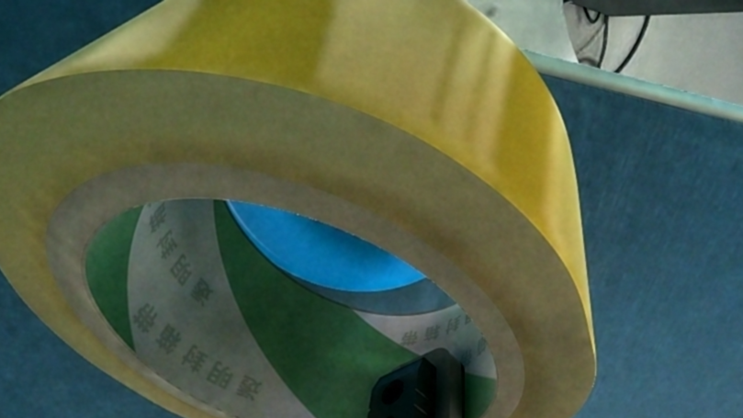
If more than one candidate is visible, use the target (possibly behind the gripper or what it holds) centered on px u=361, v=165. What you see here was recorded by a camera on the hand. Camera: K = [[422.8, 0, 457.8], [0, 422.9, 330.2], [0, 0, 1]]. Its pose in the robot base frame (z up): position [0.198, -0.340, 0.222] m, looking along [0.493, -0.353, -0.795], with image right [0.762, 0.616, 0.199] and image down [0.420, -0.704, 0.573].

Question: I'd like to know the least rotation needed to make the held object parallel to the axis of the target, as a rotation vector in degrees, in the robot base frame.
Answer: [-24, 4, 0]

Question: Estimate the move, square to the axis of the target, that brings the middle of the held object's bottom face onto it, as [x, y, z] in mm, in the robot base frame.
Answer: [-0.4, 0.1, 0.0]

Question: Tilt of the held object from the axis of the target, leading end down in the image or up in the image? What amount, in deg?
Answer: up, 16°

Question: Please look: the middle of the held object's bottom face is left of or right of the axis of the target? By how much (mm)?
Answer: right, 0.3 mm

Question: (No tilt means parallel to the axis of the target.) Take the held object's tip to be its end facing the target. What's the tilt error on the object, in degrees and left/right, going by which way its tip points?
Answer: 18° right

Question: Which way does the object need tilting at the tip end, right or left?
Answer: Left

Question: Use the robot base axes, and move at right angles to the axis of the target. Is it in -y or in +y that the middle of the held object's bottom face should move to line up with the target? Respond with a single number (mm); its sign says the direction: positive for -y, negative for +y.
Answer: -0.1

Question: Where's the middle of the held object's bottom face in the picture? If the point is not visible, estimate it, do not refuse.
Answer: (366, 218)

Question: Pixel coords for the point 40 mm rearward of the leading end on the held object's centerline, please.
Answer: (315, 342)

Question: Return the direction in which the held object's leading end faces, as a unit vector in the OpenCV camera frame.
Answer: [0.12, -0.78, 0.61]

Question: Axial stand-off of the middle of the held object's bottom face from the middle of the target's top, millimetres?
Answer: Unclear when looking along the axis: about 39 to 57 mm. A side view would help.

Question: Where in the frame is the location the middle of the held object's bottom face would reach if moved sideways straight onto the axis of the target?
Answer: (364, 217)

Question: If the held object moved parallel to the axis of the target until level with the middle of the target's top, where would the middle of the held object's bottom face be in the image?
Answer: (362, 166)
